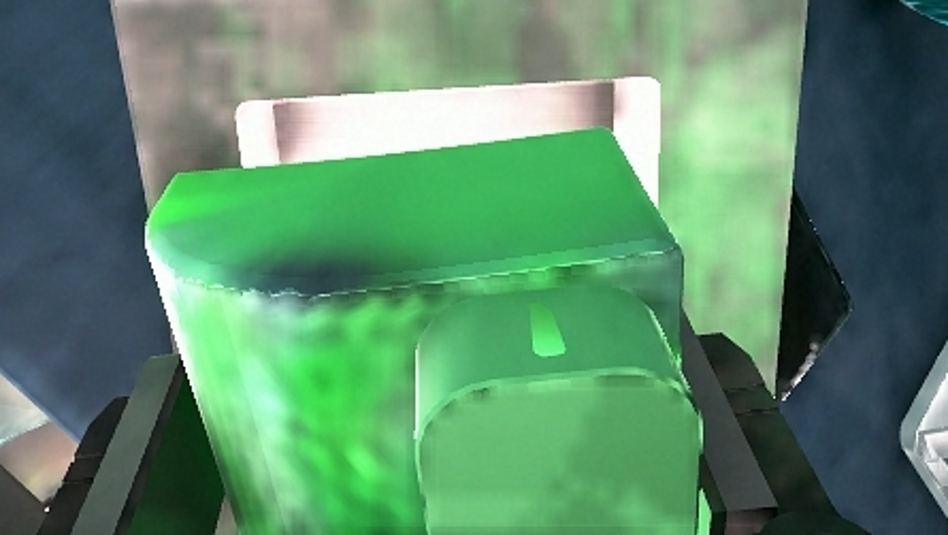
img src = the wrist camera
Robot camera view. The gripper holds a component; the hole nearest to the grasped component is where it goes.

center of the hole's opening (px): (458, 303)
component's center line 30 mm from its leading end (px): (417, 486)
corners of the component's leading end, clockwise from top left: (171, 170), (612, 122), (616, 485), (269, 517)
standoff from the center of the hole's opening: 7.2 mm
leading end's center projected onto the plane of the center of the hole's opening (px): (418, 325)
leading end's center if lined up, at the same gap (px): (460, 322)

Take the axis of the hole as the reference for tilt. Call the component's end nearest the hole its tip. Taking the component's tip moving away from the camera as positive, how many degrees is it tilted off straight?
-8°

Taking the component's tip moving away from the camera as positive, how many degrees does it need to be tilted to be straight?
8°

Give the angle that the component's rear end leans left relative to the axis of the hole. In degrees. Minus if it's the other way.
1

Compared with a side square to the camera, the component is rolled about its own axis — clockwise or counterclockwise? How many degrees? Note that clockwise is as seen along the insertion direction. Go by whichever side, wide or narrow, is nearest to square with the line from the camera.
counterclockwise, 7°

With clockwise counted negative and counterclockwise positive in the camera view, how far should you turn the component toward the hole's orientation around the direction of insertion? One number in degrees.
-3°

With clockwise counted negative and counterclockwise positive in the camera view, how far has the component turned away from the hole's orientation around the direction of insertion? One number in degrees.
+3°

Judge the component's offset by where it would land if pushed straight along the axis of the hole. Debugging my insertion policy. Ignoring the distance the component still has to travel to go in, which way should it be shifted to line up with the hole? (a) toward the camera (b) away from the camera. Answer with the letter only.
a

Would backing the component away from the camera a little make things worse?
Yes
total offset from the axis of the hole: 7.7 mm
